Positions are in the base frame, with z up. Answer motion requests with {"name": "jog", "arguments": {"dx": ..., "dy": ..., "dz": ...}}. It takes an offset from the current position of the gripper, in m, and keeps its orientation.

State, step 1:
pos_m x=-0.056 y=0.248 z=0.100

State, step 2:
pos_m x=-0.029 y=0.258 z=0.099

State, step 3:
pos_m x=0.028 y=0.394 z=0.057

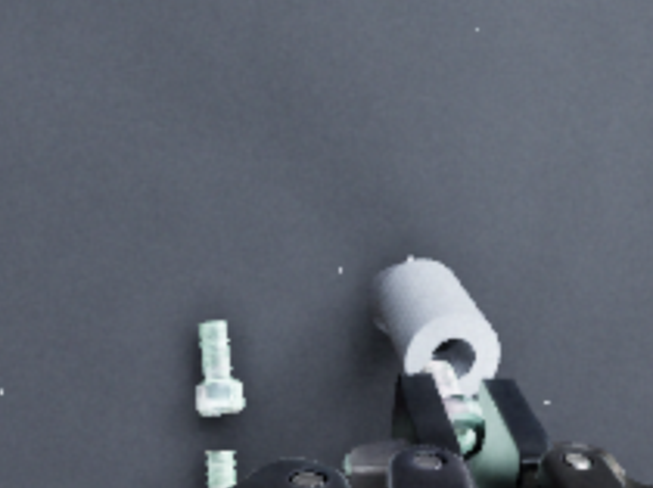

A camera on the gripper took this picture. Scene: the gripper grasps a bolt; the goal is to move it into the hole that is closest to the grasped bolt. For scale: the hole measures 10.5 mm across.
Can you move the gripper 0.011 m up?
{"name": "jog", "arguments": {"dx": 0.000, "dy": 0.000, "dz": 0.011}}
